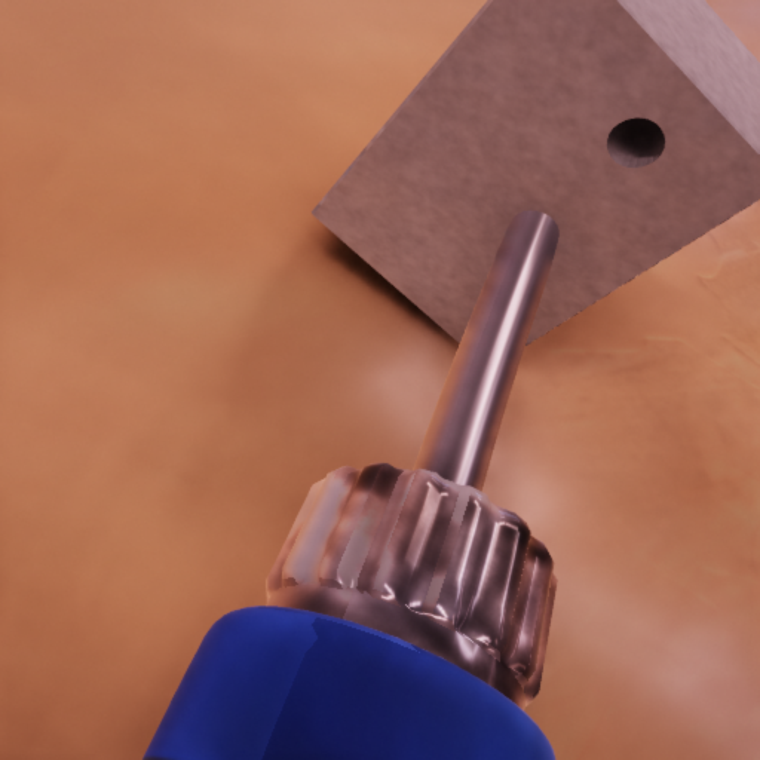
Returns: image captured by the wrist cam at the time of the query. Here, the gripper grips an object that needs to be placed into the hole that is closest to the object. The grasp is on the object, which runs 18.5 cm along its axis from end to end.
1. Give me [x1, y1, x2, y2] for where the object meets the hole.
[370, 100, 760, 490]
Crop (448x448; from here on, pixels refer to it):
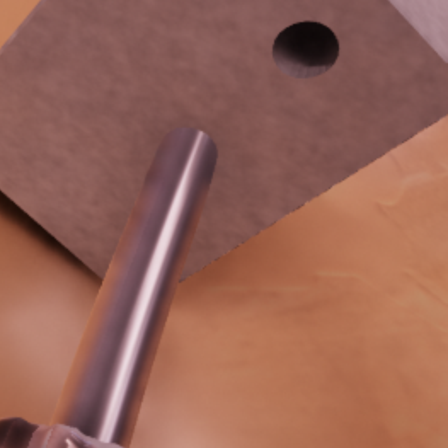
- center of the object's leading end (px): (188, 151)
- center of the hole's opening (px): (305, 50)
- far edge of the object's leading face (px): (180, 173)
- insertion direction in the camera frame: [0.37, -0.67, 0.64]
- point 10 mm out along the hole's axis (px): (294, 83)
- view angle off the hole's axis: 27°
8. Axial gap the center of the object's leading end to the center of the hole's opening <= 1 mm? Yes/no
no
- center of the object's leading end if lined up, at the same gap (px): (273, 149)
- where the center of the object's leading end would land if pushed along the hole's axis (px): (229, 56)
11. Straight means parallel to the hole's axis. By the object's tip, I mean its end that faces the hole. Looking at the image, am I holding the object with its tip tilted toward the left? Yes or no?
Yes
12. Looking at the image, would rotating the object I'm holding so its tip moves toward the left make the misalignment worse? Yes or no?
Yes
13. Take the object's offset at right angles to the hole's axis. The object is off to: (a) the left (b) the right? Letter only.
a
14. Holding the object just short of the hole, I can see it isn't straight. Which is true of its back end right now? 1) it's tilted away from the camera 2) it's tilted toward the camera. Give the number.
1
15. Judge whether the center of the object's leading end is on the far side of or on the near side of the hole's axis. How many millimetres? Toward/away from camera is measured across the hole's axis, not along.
4 mm to the far side
